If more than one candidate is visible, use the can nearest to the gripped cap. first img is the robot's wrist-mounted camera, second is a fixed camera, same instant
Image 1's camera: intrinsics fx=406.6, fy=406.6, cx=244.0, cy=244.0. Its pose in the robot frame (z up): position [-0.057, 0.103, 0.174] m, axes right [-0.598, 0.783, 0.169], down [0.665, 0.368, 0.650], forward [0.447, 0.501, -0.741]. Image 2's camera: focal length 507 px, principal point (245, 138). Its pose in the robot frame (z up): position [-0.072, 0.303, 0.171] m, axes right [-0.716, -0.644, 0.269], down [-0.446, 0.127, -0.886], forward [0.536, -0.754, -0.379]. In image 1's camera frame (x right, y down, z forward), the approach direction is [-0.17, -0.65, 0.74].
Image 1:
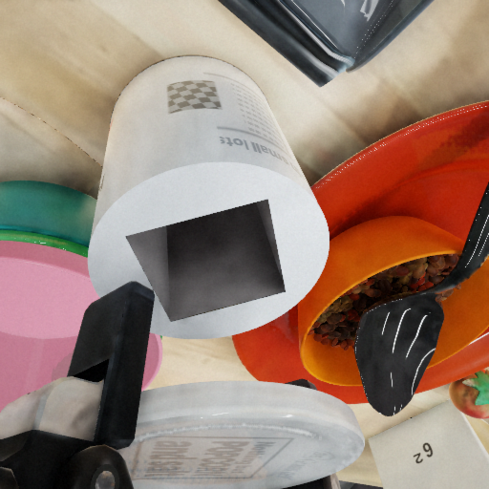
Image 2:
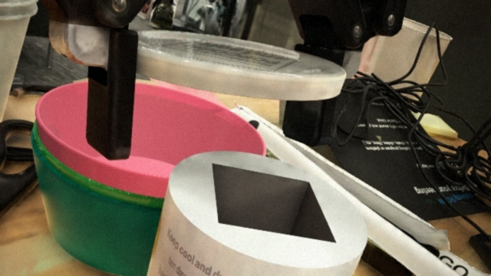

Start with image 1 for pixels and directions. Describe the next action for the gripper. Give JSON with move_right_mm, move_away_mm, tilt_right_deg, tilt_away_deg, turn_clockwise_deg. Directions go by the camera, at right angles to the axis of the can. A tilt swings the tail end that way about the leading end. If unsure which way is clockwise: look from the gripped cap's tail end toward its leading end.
{"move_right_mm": 6.0, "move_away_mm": -26.9, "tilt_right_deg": 6, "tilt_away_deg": -7, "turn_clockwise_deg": 0}
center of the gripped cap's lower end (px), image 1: (217, 437)
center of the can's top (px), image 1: (214, 267)
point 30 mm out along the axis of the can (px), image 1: (227, 347)
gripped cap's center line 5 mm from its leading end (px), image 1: (218, 457)
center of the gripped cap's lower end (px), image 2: (227, 71)
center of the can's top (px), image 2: (269, 199)
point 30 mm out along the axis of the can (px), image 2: (295, 125)
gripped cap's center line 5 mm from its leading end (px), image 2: (230, 56)
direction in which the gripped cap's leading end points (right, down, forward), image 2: [-0.16, 0.95, 0.28]
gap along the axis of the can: 40.4 mm
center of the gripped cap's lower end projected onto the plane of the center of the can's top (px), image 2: (200, 173)
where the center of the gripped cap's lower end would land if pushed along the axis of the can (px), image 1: (203, 323)
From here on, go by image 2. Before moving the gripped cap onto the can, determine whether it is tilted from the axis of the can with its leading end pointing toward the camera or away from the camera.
toward
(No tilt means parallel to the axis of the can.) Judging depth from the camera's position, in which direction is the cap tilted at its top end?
Away from the camera's position
